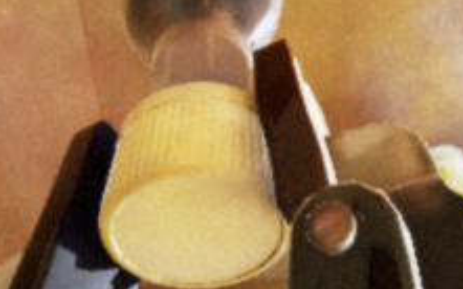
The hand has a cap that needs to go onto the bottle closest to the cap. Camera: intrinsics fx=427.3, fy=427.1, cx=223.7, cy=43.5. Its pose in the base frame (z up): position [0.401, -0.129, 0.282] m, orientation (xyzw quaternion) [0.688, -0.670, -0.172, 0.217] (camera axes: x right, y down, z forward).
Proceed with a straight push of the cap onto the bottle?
No. Move the cap 2 mm right and 2 mm farther from the camera. Then guide it straight on.
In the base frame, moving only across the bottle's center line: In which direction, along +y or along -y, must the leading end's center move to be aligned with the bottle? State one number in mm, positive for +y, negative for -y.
-2
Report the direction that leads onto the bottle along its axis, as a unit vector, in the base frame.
[0.00, 0.00, -1.00]
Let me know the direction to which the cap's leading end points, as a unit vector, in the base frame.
[-0.02, -0.02, -1.00]
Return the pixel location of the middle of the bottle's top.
x=208, y=117
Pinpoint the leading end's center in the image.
x=201, y=148
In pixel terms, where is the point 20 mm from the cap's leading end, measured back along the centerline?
x=201, y=238
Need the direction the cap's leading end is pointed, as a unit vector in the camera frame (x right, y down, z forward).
[-0.04, -0.51, 0.86]
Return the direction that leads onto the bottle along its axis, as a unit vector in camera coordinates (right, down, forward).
[-0.05, -0.53, 0.85]
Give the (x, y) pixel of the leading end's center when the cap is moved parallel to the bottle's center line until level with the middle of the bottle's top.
x=201, y=110
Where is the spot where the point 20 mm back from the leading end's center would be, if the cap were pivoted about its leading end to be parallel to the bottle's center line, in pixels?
x=203, y=239
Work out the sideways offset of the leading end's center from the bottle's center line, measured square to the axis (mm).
3 mm
